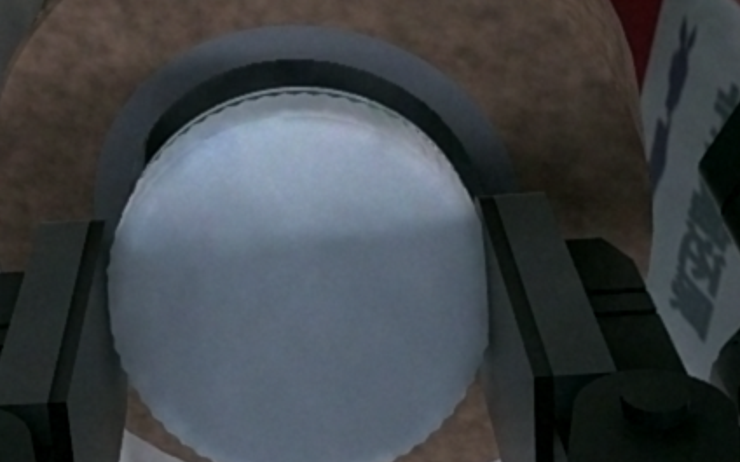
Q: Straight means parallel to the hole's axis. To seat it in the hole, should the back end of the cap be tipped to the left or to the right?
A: left

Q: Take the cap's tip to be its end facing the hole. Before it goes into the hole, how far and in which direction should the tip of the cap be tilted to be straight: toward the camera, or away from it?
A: 18° toward the camera
